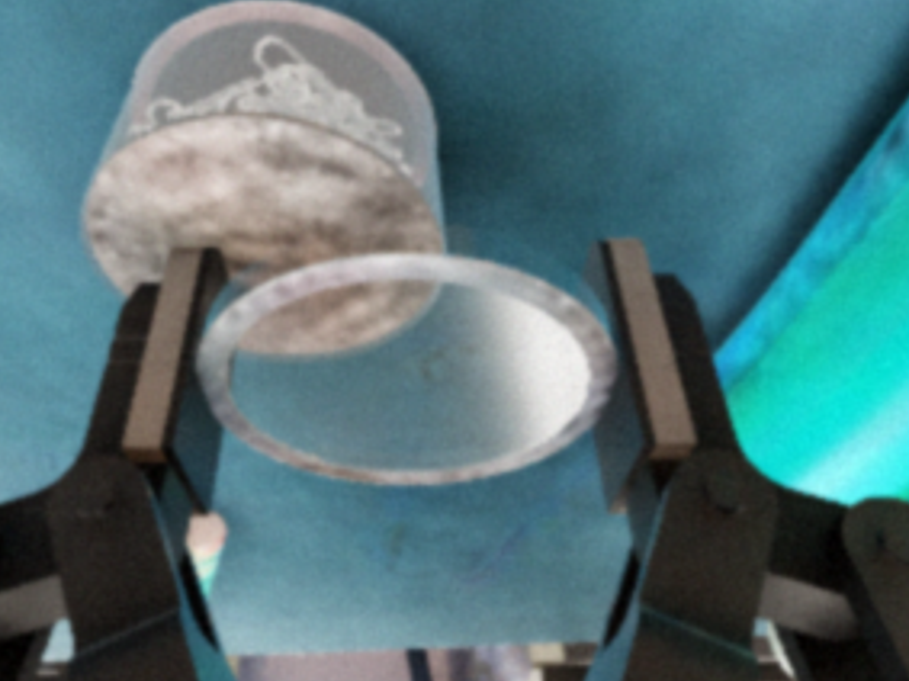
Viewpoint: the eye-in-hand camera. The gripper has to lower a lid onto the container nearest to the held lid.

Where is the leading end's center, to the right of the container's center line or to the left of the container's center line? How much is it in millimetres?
right, 22.9 mm
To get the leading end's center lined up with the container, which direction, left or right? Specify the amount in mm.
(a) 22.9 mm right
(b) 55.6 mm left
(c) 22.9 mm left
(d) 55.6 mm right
c
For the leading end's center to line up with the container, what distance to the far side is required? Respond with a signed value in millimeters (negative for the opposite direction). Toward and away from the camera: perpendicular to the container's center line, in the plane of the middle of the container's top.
-0.1
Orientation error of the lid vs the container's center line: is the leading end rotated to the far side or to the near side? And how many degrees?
far side, 1°
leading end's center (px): [405, 362]
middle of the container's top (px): [267, 257]
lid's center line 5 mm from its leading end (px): [405, 390]
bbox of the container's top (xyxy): [82, 110, 447, 357]
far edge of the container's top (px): [271, 356]
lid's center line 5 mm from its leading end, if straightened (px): [405, 390]
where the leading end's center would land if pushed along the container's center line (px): [406, 269]
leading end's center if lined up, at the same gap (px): [253, 350]
